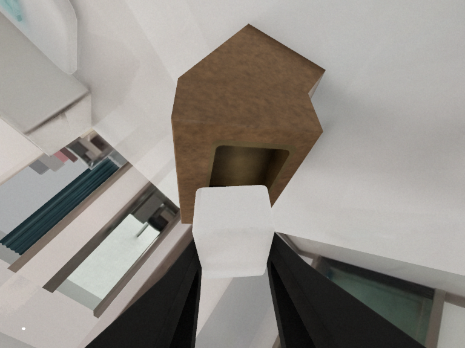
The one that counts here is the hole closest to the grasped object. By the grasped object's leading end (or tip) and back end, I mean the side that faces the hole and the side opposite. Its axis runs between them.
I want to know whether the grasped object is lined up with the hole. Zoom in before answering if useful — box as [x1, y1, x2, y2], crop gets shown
[140, 130, 340, 330]
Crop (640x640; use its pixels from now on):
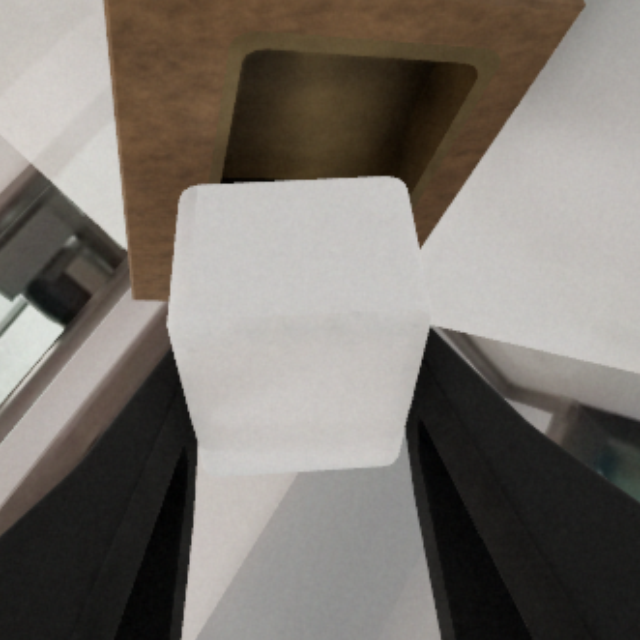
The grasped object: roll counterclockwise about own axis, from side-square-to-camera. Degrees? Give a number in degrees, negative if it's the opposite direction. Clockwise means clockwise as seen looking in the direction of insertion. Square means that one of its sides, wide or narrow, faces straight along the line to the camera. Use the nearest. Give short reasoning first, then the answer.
Across its leading end, its midline runs from (193, 283) to (391, 274)
Square to the camera, that would run from (193, 283) to (391, 274)
So it's rolled about 0°
Answer: 0
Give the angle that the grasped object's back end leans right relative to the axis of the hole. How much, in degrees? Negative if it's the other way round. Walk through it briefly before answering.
Leading end at (292, 279)
20 mm back along its center line: (298, 394)
If it were straight, that would be at (298, 401)
The difference has a component of 0.8 px right
At about 6.62 px/mm, that's 0.8 / 6.62 = 0.1 mm
Its back end leans asin(0.1 / 20) = 0° that way
Answer: 0
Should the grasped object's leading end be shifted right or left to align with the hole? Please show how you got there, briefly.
Leading end at (292, 279), hole at (325, 163)
Gap along the axis ≈ 17.6 mm
Pushed straight in, it lands at (288, 189)
Its miss has a component of 38.4 px left
Scale that way ≈ 5.58 px/mm
Offset = 38.4 / 5.58 = 6.9 mm
Answer: Right
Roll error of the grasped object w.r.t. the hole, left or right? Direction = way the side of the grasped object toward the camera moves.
Left
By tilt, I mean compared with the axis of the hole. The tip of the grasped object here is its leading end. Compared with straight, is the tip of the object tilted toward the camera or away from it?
The tip is tilted 9° away from the camera.
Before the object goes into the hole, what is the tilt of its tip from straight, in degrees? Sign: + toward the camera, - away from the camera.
-9°
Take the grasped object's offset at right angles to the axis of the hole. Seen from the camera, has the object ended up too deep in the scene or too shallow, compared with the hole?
Too deep
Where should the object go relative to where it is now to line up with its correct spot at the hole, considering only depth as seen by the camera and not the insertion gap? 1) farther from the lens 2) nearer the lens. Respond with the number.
2
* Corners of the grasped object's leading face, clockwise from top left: (169, 180), (407, 170), (381, 348), (210, 356)
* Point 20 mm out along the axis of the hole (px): (334, 270)
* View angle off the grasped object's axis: 58°
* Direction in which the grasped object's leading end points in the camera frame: [-0.04, -0.72, 0.69]
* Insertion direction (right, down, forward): [-0.04, -0.82, 0.57]
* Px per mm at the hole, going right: 5.7
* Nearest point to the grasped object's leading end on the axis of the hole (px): (333, 256)
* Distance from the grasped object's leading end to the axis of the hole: 10.5 mm
